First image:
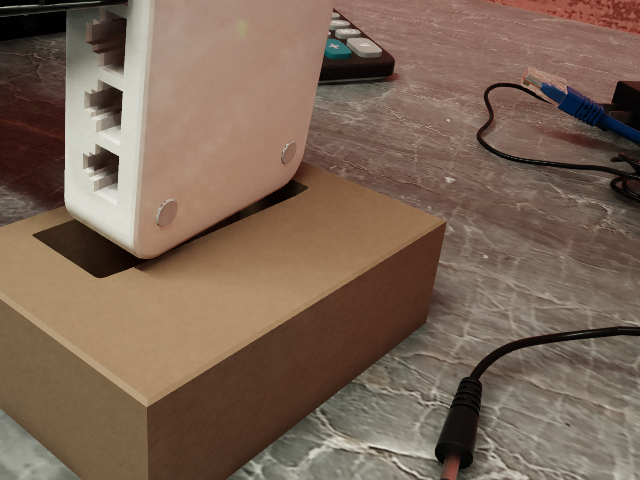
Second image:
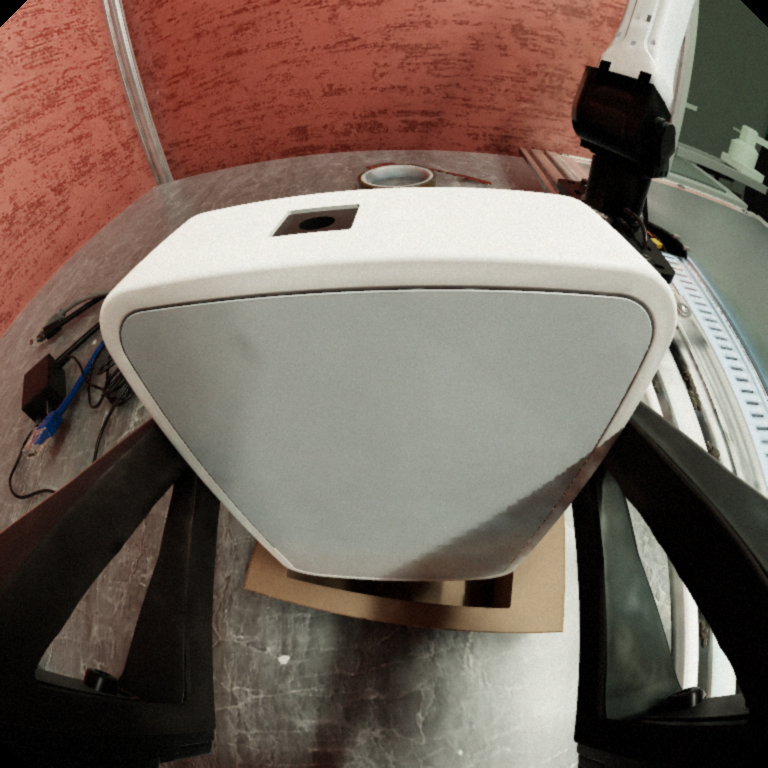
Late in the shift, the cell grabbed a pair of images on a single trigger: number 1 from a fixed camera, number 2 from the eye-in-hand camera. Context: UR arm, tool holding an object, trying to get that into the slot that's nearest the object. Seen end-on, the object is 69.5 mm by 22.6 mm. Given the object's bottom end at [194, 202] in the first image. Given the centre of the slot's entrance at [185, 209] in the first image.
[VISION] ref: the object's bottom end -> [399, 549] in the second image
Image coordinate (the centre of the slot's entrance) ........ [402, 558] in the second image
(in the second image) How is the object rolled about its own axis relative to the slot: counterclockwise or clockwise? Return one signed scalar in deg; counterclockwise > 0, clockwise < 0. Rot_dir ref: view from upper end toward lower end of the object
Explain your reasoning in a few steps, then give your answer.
Across its lower end, its midline runs from [308, 544] to [492, 547]
Matched to the slot, that would run from [310, 534] to [492, 558]
So it's rolled about 7° counterclockwise
Answer: 7
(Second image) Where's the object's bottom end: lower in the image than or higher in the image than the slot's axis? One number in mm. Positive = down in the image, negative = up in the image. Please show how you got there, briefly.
Lower end at [399, 549], slot at [402, 558]
Gap along the axis ≈ 2.6 mm
Pushed straight in, it lands at [399, 551]
Its miss has a component of 7.6 px up in the image
Scale that way ≈ 2.89 px/mm
Offset = 7.6 / 2.89 = 2.6 mm
Answer: -2.6
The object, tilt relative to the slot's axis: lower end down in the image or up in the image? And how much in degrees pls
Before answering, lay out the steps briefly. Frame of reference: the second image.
Lower end at [399, 549]
50 mm back along its center line: [392, 472]
If it were straight, that would be at [391, 497]
The difference has a component of 25.4 px up in the image
At about 4.55 px/mm, that's 25.4 / 4.55 = 5.6 mm
Its upper end leans asin(5.6 / 50) = 6° that way, so its lower end points down in the image
Answer: Down, 6°
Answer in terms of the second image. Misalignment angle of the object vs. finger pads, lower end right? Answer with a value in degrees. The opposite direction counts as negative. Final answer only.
-2
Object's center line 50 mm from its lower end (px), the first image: [217, 16]
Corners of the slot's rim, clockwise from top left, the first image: [29, 235], [244, 158], [312, 188], [101, 280]
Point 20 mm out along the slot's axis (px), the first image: [185, 139]
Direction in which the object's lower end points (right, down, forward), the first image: [-0.19, 0.83, 0.53]
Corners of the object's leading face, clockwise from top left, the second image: [312, 515], [489, 517], [494, 579], [303, 575]
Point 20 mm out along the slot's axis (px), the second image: [400, 545]
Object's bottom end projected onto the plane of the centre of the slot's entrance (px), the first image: [194, 211]
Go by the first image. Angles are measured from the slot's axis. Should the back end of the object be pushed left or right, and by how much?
Left, 5°
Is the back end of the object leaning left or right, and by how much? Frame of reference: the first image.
Right, 5°
